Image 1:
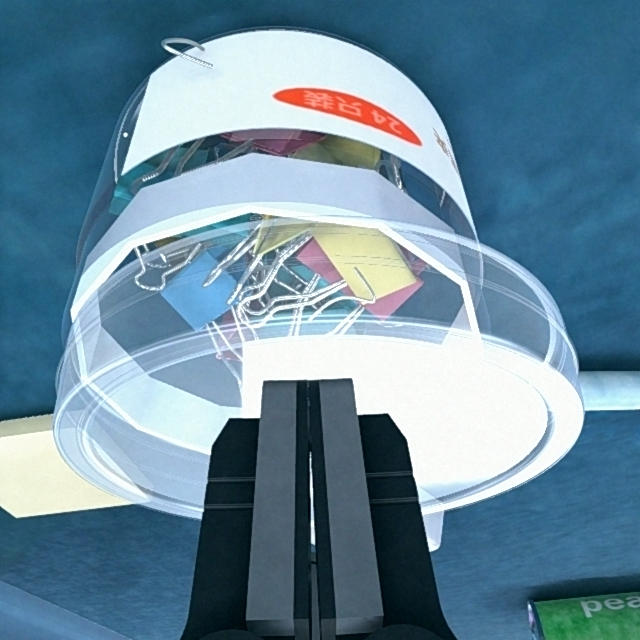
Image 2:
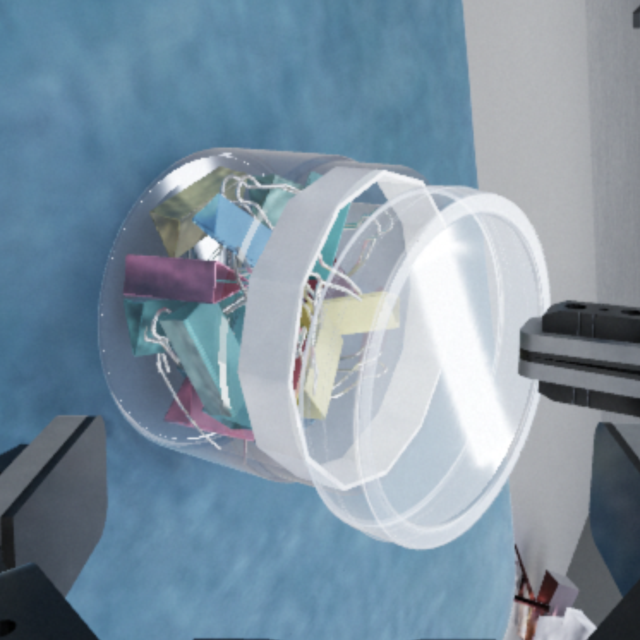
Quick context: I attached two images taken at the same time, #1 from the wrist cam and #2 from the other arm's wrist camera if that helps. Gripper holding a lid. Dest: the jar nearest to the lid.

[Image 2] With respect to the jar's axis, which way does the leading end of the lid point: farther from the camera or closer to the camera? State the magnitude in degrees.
7° farther
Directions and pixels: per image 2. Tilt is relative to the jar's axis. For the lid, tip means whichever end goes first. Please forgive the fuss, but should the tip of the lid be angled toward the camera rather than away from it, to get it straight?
Yes
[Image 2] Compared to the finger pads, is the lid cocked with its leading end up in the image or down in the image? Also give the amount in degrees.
0°
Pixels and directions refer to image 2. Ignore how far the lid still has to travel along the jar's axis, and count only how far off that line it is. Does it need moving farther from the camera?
No.
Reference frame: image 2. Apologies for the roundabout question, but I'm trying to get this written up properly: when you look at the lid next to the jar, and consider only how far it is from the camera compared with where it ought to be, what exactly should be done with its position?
Move it closer to the camera
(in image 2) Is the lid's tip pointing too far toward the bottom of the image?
No
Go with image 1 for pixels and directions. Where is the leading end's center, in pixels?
(317, 375)
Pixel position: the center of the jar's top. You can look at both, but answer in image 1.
(280, 365)
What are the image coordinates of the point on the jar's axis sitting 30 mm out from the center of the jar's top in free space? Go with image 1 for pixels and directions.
(278, 486)
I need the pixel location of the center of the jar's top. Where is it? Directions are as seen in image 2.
(385, 328)
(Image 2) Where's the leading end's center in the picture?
(416, 355)
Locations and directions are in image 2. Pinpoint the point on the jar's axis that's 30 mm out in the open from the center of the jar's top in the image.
(479, 346)
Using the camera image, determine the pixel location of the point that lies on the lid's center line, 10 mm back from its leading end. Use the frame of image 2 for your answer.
(444, 363)
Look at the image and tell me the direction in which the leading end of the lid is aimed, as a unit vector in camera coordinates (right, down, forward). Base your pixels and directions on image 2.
[-0.80, -0.12, 0.59]
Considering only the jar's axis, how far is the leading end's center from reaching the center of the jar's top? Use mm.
7.4 mm
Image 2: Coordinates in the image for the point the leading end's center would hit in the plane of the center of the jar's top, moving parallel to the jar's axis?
(394, 351)
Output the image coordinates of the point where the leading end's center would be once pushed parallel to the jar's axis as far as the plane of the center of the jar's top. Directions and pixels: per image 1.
(316, 348)
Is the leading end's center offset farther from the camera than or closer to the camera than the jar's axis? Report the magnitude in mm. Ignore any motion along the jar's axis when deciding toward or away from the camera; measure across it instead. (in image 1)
6.3 mm closer
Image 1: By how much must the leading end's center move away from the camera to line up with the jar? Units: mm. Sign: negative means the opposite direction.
+6.3
